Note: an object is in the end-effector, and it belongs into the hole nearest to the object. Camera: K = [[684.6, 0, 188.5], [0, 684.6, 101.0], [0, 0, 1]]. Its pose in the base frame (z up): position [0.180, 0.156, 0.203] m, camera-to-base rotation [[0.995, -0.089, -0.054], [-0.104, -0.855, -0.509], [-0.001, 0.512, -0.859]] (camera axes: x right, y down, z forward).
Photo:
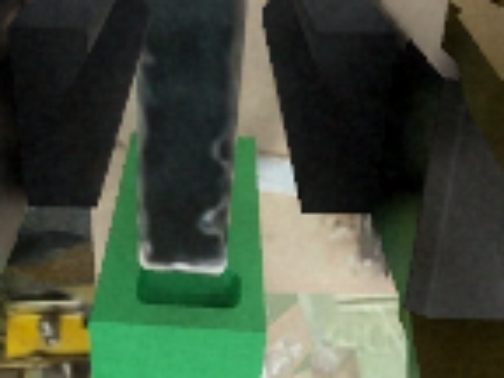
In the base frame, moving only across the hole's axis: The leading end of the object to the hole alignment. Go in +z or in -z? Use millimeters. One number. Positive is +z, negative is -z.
-3.4
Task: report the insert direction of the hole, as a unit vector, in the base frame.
[-0.14, -0.99, 0.00]
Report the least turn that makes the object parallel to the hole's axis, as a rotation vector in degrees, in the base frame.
[-1, 0, -1]
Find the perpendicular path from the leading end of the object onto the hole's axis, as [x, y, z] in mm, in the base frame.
[1.8, -0.2, -3.4]
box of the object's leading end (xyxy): [141, 252, 224, 278]
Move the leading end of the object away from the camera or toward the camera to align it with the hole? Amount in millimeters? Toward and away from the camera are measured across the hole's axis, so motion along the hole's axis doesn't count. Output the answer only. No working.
away, 3.4 mm
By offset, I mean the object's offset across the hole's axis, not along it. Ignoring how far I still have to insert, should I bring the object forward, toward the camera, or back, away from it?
I should bring it back.
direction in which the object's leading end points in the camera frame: [-0.02, 0.85, 0.53]
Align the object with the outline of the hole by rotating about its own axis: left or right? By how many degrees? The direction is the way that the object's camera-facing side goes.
right, 1.8 degrees
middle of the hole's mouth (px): (188, 286)
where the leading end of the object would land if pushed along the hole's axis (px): (181, 296)
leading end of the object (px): (183, 264)
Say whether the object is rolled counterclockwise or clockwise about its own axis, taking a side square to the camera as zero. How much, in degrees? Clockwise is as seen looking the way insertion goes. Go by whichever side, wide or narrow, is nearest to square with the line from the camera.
clockwise, 4.1 degrees
